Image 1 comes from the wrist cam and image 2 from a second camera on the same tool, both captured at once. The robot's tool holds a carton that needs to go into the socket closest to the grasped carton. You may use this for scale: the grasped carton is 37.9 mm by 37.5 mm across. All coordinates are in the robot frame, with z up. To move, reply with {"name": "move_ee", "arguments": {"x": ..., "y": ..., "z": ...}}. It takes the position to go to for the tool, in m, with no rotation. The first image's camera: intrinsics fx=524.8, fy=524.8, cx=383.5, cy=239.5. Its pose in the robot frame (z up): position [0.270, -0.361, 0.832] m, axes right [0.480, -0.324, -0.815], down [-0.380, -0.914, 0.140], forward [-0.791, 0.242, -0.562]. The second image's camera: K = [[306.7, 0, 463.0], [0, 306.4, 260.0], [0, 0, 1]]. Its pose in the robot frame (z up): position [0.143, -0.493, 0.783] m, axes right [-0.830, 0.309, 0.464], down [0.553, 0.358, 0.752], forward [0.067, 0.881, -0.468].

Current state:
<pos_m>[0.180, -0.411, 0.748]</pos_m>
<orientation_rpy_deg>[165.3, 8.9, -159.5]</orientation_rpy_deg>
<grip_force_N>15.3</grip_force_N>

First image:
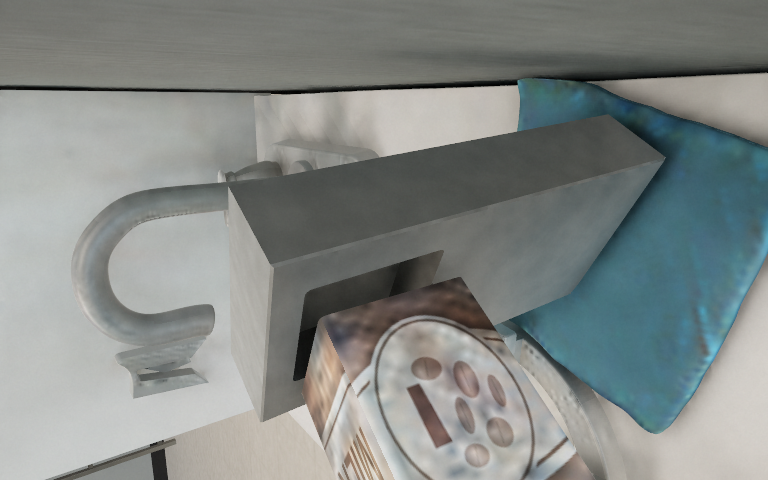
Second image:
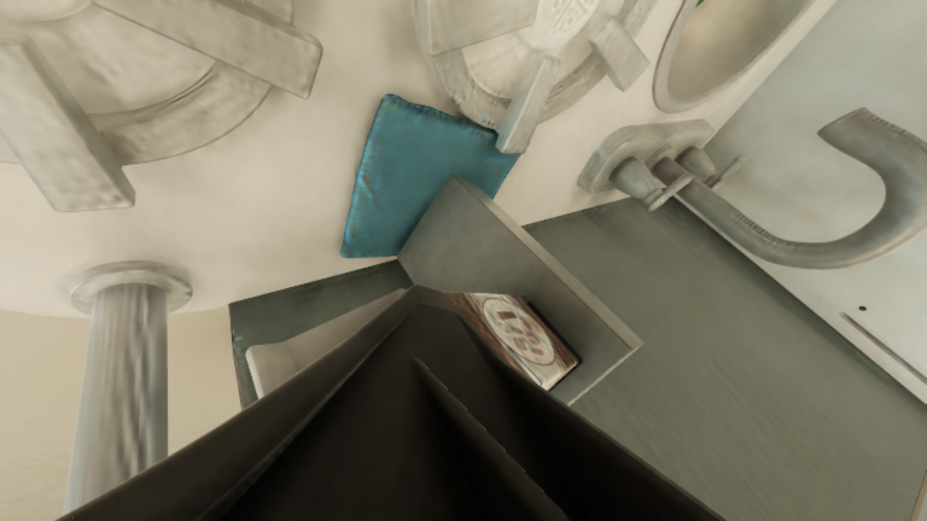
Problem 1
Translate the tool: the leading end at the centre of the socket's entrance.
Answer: {"name": "move_ee", "arguments": {"x": 0.178, "y": -0.405, "z": 0.748}}
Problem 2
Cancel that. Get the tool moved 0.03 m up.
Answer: {"name": "move_ee", "arguments": {"x": 0.180, "y": -0.411, "z": 0.778}}
